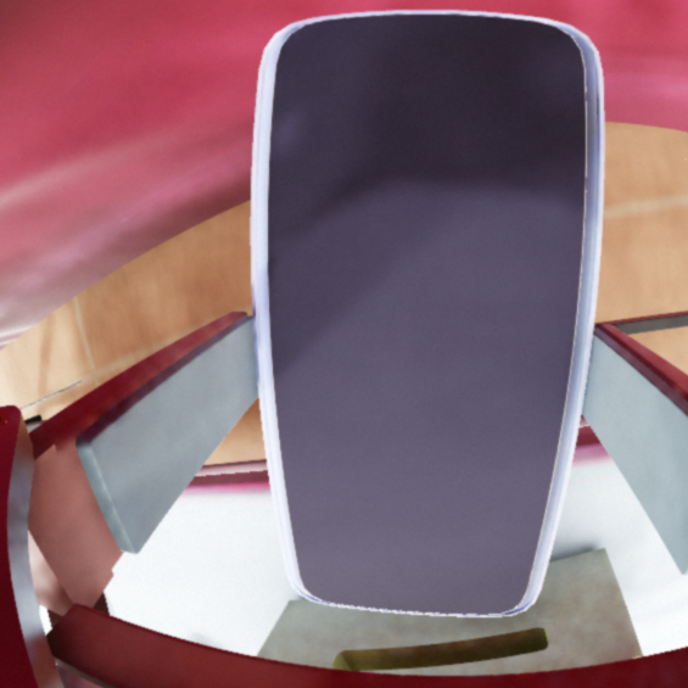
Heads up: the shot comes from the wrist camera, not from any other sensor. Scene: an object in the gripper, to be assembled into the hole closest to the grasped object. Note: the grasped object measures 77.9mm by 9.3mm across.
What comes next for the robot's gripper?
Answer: Tilt the object's rear end 17.0° to the left and 12.6° further from the camera, pivoting on its leading end. Roll it 4.2° clockwise, as seen from its rear end. Shift the object 0.6 mm to the left. Then guide it straight in.
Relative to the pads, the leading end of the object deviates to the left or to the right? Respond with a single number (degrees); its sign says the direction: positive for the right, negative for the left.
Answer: 0.1
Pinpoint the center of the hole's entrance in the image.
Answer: (433, 655)
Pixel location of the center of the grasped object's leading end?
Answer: (411, 606)
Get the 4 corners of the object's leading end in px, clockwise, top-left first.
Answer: (314, 586), (512, 600), (515, 619), (308, 604)
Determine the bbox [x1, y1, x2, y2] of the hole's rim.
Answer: [332, 628, 547, 670]
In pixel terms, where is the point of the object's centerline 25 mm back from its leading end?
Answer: (413, 549)
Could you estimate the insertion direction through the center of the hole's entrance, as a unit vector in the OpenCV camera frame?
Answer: [0.32, 0.93, 0.19]
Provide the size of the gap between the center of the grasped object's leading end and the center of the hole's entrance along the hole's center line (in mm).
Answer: 25.4
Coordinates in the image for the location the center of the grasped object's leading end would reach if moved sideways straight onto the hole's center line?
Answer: (409, 607)
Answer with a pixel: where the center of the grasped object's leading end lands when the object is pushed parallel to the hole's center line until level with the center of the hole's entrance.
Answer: (435, 654)
